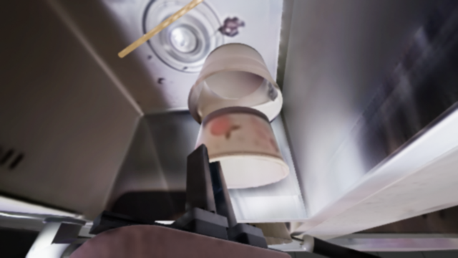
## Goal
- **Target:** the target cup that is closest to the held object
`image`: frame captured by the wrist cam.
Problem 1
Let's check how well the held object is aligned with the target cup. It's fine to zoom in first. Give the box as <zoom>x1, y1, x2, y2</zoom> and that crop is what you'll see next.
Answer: <zoom>160, 30, 340, 210</zoom>
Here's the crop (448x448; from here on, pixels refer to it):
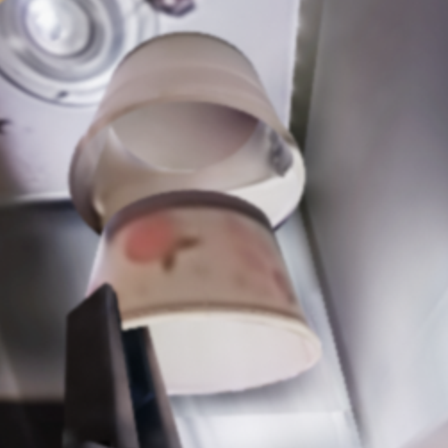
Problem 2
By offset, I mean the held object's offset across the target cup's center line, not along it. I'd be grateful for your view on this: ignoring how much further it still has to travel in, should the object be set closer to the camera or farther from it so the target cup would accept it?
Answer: closer
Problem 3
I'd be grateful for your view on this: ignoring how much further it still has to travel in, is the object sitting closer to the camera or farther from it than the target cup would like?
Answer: farther
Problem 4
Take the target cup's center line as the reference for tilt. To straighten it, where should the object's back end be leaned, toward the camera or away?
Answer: It should be leaned toward the camera.
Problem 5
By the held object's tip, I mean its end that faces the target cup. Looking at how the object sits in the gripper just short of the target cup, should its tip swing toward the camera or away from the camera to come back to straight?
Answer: Its tip should swing 5° away from the camera.
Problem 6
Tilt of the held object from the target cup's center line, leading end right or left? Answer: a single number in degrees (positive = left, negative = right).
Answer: 1
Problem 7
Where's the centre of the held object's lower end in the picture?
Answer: (187, 243)
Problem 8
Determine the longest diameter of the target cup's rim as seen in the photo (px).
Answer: 223 px
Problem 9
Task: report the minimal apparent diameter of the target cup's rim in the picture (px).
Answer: 156 px
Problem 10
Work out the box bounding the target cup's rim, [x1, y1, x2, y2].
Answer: [75, 101, 298, 258]
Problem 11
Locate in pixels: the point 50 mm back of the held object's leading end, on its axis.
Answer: (191, 332)
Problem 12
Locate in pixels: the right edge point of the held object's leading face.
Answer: (272, 240)
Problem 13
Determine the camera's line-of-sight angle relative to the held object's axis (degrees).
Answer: 58°
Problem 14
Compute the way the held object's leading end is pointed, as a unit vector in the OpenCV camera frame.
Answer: [-0.02, -0.85, 0.53]
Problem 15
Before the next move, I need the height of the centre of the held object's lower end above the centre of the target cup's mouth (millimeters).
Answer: 27.8 mm
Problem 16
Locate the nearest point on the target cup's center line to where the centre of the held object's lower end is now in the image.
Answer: (186, 234)
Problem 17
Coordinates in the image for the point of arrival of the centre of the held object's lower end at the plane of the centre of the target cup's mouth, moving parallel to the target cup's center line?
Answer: (186, 205)
